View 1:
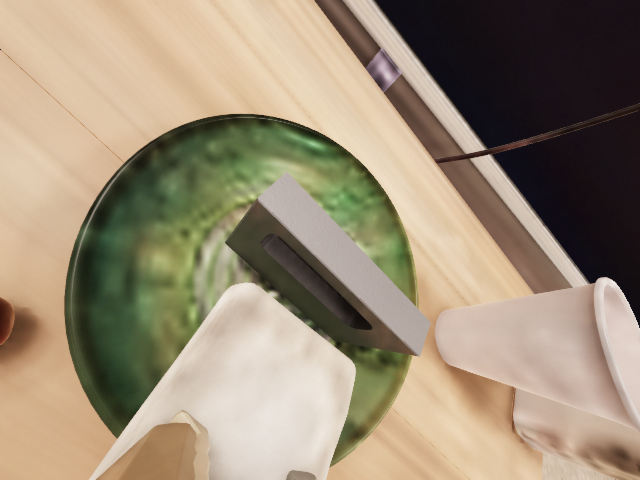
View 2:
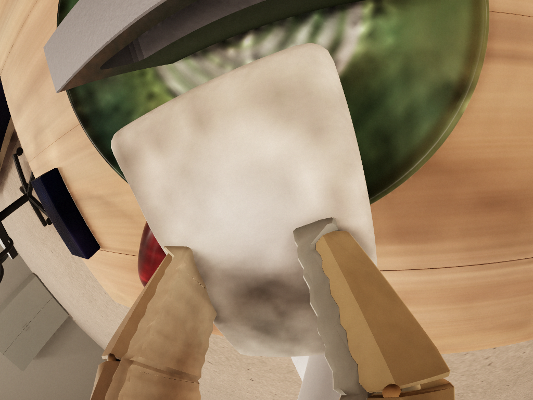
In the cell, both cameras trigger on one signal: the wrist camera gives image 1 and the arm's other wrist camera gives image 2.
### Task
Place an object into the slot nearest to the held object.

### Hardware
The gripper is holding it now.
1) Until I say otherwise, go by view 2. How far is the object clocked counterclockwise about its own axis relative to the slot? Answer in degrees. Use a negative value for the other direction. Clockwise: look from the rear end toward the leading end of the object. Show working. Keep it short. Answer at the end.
Across its leading end, its midline runs from (125, 128) to (317, 41)
Matched to the slot, that would run from (133, 125) to (315, 38)
So it's rolled about 8° clockwise
So: -8

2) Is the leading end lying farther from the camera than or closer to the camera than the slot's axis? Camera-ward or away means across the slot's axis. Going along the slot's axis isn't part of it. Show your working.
View 2: leading end at (202, 86), slot at (188, 21)
View 1: leading end at (301, 325), slot at (316, 286)
Let g be the gap along the axis, d the offset away from view 2's camera, and s the offset to the right in view 2
s ≈ -2.3 mm
In view 2 it looks 18.9 mm out along the axis: 0.96 g + 0.29 d = 18.9
In view 1 it looks 4.0 mm across the axis (right is positive): -0.81 d + 0.59 s = 4.0
Solving: g = 21.7 mm, d = -6.6 mm
So: closer

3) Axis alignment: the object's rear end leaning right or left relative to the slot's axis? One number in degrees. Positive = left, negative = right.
-2

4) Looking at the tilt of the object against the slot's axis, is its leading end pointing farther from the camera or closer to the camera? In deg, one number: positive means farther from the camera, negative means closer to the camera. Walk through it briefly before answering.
If it were straight, the object would be seen about 88° from end-on
It's seen about 81° from end-on
Its rear end leans 88 - 81 = 7° closer to the camera, so its leading end points farther from the camera
So: 7

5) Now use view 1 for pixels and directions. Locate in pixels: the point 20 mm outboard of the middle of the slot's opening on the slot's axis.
(294, 319)

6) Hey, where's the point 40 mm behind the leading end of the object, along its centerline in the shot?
(250, 429)

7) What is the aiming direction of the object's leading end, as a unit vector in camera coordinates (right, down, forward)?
[0.41, -0.72, 0.56]

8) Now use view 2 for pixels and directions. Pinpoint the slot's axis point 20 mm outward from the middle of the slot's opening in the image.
(207, 78)

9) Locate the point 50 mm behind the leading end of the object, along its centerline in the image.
(262, 236)

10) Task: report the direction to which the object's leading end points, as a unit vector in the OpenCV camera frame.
[-0.34, -0.88, -0.34]

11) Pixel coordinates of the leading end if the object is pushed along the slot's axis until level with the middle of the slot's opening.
(179, 18)

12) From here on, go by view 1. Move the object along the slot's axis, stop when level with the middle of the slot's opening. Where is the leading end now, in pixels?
(326, 287)

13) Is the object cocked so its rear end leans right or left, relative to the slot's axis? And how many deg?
right, 6°

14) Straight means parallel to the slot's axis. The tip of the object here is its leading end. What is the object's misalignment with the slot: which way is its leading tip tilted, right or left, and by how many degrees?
Left, 6 degrees
